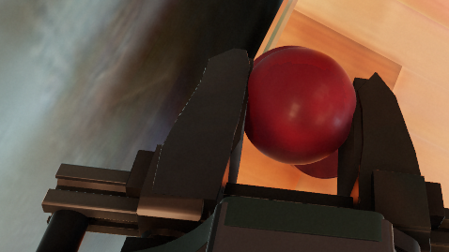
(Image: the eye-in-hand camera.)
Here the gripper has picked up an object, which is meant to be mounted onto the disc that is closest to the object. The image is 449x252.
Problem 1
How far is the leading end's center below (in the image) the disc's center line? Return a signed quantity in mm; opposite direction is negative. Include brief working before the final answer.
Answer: Leading end at (291, 98), disc at (326, 131)
Gap along the axis ≈ 34.6 mm
Pushed straight on, it lands at (274, 107)
Its miss has a component of 22.5 px up in the image
Scale that way ≈ 2.32 px/mm
Offset = 22.5 / 2.32 = 9.7 mm
Answer: -9.7
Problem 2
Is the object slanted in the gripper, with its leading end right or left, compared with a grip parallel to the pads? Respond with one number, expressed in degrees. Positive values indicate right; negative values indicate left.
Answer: 0
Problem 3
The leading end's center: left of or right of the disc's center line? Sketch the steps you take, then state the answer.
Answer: Leading end at (291, 98), disc at (326, 131)
Gap along the axis ≈ 34.6 mm
Pushed straight on, it lands at (274, 107)
Its miss has a component of 53.3 px left
Scale that way ≈ 2.27 px/mm
Offset = 53.3 / 2.27 = 23.5 mm
Answer: Left
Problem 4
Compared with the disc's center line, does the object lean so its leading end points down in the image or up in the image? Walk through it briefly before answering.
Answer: Leading end at (291, 98)
50 mm back along its center line: (298, 104)
If it were straight, that would be at (330, 78)
The difference has a component of 27.3 px down in the image
At about 3.58 px/mm, that's 27.3 / 3.58 = 7.6 mm
Its rear end leans asin(7.6 / 50) = 9° that way, so its leading end points up in the image
Answer: Up
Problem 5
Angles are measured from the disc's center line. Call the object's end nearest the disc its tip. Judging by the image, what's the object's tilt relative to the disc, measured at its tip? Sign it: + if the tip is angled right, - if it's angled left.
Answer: 10°
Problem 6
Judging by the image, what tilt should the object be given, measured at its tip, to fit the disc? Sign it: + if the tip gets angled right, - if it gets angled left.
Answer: -10°
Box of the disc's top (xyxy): [281, 86, 369, 178]
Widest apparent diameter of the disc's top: 92 px
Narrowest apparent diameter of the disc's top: 88 px
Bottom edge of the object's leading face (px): (290, 152)
